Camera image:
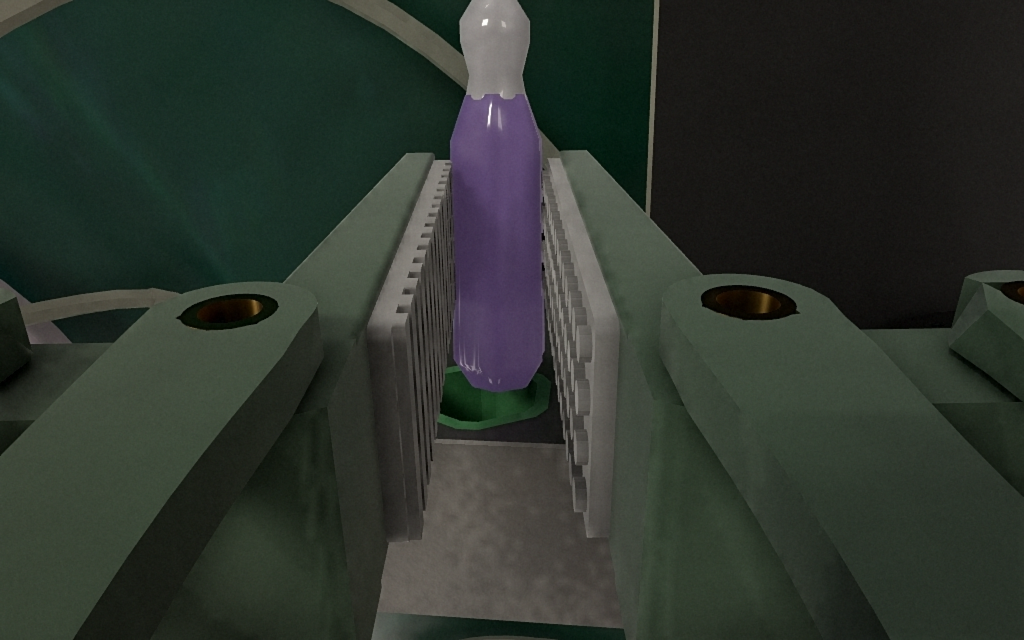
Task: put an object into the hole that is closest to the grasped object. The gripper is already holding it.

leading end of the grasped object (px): [500, 381]
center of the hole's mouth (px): [479, 392]
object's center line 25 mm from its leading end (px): [498, 239]
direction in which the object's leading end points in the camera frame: [0.01, 0.97, 0.25]
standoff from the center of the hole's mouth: 2 mm
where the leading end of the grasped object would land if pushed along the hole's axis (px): [500, 394]
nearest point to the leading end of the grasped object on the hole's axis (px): [479, 380]
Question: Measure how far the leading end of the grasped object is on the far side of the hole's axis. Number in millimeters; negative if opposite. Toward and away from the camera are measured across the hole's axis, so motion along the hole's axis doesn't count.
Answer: -1
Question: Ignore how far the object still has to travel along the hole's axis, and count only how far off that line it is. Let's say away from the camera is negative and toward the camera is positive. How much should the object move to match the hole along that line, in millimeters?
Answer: -1 mm
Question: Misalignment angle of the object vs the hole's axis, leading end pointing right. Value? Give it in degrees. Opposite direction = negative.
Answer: -1
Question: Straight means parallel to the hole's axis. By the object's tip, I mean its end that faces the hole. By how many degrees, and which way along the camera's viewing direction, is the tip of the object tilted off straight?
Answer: 7° toward the camera
